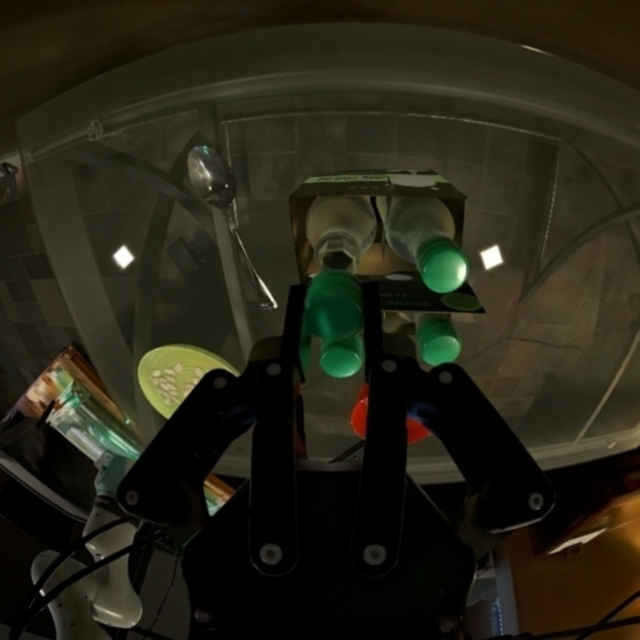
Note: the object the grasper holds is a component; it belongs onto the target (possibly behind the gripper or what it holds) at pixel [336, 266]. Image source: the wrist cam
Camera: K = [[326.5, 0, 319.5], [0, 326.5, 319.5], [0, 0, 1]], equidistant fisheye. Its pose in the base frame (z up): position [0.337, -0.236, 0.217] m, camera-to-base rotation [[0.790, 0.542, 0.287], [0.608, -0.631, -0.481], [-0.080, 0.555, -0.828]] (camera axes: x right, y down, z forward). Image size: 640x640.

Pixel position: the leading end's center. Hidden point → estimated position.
(335, 294)

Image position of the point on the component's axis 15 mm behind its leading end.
(334, 315)

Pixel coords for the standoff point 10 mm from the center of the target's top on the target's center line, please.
(336, 275)

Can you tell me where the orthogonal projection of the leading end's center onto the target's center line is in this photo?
(334, 290)

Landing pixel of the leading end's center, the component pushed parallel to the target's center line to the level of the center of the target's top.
(337, 269)

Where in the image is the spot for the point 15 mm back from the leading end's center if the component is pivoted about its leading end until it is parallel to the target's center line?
(334, 312)

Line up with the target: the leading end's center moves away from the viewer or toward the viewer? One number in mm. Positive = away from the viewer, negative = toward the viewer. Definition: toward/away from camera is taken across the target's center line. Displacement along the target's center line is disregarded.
-1.6

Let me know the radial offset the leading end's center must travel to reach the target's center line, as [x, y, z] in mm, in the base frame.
[-1.4, 1.0, 0.0]

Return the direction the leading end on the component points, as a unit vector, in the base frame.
[-0.05, 0.05, -1.00]

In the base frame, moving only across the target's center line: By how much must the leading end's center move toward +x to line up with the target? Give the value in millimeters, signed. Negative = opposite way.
-1.4

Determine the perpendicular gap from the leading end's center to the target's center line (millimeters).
1.7 mm
